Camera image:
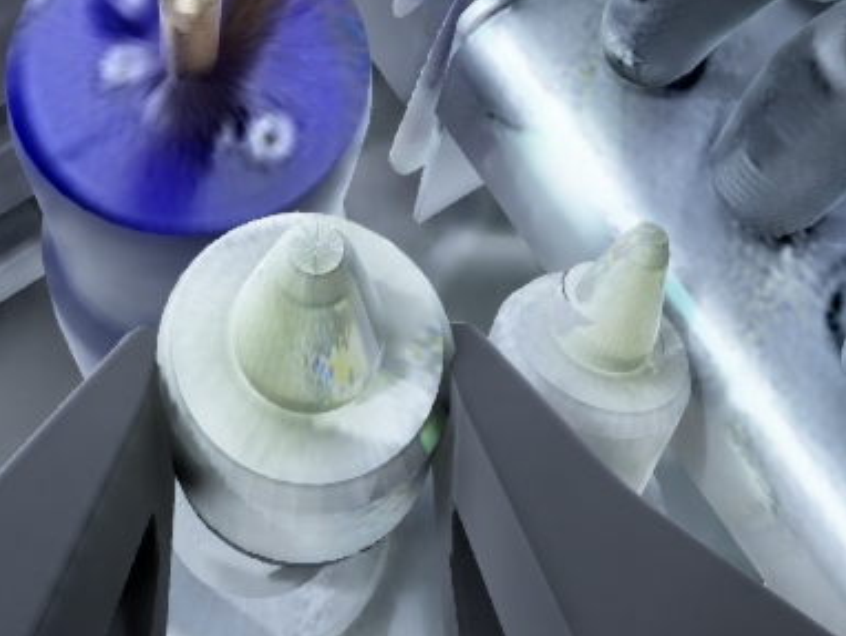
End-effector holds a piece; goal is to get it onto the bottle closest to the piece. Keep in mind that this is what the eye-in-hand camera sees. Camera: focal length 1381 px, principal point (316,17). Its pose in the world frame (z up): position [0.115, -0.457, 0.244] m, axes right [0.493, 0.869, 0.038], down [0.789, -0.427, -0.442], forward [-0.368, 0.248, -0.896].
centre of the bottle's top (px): (256,472)
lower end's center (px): (298,431)
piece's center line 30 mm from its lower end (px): (302,296)
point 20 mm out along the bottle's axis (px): (255,440)
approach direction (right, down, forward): [-0.04, 0.44, 0.90]
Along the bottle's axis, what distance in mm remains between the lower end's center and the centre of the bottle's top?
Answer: Hard to tell from nearly end-on: roughly 22 to 39 mm. A side view would settle it.
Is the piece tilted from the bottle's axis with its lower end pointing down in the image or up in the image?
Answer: down
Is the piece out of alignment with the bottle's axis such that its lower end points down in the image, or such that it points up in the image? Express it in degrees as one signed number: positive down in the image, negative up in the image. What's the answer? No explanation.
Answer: 7
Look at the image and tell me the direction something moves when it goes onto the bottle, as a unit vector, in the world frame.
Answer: [0.00, 0.00, -1.00]
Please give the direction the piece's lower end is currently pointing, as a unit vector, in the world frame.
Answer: [0.12, -0.05, -0.99]
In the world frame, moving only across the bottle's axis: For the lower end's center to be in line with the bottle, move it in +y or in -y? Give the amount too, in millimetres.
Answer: -y, 2.7 mm
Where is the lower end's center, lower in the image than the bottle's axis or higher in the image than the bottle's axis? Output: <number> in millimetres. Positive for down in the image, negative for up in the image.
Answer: 0.9
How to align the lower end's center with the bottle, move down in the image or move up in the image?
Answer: up
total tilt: 7°
